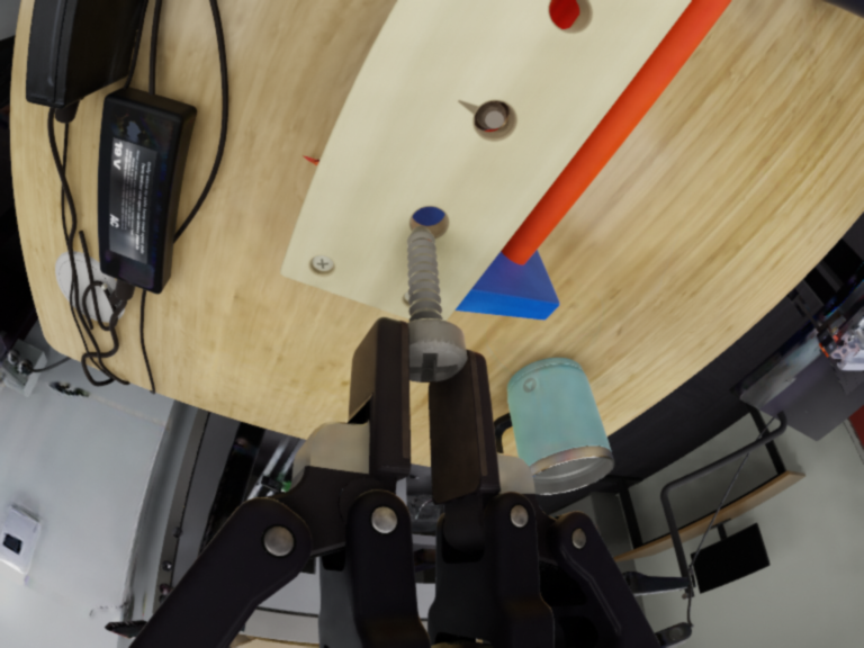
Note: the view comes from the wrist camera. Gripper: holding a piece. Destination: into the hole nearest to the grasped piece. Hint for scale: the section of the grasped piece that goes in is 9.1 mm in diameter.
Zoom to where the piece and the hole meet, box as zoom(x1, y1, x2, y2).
zoom(340, 180, 490, 330)
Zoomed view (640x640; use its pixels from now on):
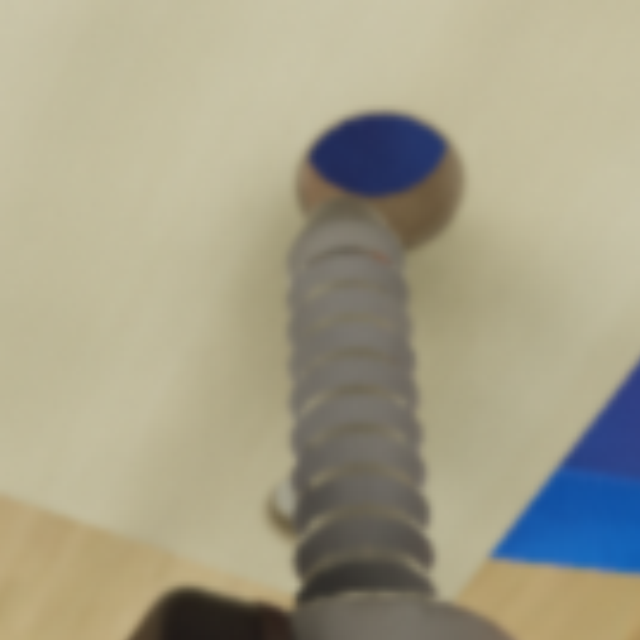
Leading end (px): (343, 224)
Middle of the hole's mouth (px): (380, 185)
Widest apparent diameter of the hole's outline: 156 px
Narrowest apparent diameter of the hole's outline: 133 px
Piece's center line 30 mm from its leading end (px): (362, 533)
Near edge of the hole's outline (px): (376, 116)
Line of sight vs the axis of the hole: 31 degrees
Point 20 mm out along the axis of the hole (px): (393, 336)
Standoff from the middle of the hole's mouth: 2.8 mm
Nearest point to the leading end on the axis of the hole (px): (382, 204)
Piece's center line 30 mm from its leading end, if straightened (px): (357, 479)
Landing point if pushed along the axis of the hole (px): (342, 205)
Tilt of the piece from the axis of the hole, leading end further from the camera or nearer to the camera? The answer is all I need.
Nearer
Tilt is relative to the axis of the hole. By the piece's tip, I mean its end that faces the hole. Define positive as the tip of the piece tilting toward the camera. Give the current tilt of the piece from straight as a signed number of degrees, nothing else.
10
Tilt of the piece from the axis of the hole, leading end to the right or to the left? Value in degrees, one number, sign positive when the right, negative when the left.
0
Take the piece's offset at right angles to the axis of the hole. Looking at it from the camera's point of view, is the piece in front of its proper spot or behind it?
behind
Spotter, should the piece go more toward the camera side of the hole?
Yes
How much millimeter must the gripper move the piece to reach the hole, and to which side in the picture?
3.1 mm to the right
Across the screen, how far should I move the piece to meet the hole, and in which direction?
3.1 mm to the right
